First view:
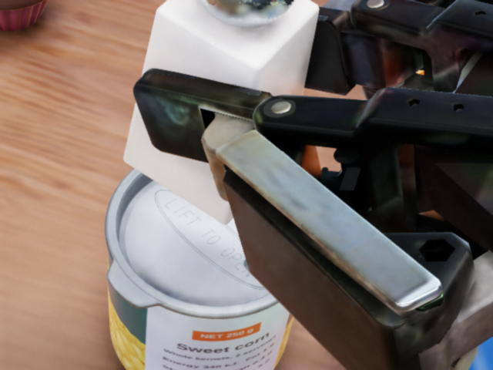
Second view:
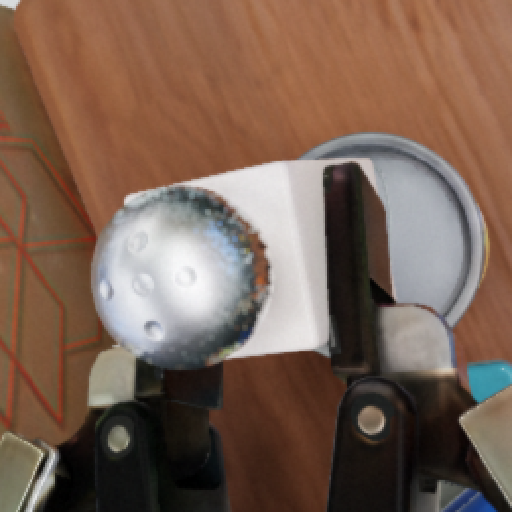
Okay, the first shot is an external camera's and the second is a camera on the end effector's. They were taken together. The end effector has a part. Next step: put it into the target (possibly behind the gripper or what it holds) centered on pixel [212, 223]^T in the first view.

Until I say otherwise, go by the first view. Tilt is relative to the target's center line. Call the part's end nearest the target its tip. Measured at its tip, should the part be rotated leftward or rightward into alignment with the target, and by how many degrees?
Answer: Rightward, 4°
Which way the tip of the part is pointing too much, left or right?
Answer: It points too much to the left.
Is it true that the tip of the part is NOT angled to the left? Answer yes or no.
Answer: no
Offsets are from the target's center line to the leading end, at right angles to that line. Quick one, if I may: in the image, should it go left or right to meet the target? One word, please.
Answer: right
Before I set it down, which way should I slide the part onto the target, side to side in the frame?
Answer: Right
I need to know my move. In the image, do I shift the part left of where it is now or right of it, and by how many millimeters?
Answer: Right of it, 3 mm
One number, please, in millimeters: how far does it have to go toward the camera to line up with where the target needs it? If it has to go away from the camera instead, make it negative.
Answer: -2 mm
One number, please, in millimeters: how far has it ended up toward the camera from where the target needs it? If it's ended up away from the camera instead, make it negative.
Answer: +2 mm
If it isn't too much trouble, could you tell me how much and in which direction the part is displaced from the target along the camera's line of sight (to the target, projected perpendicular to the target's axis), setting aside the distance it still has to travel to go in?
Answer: 2 mm toward the camera
